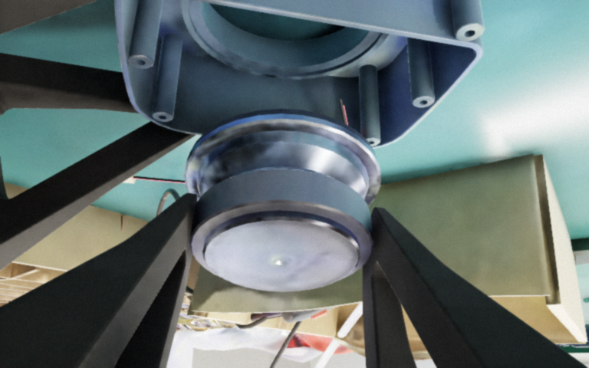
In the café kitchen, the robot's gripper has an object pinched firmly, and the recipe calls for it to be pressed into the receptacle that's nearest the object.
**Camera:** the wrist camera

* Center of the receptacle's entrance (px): (286, 93)
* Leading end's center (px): (283, 175)
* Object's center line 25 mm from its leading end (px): (281, 256)
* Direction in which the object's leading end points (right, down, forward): [0.00, -0.81, 0.59]
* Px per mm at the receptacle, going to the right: 3.9
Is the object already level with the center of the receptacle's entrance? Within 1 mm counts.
No
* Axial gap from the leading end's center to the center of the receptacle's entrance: 15 mm
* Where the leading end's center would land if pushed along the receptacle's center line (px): (284, 127)
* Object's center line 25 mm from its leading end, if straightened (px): (280, 265)
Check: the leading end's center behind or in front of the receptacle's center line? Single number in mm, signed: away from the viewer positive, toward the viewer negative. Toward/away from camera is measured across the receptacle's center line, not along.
18
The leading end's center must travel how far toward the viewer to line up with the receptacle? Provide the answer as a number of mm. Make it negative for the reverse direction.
18
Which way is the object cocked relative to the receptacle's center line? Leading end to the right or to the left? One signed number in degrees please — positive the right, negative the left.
0
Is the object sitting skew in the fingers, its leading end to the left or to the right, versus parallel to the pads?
Left
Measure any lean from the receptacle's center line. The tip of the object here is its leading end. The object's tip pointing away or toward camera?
away
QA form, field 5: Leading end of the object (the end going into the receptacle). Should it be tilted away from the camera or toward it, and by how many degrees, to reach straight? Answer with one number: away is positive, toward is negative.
-14°
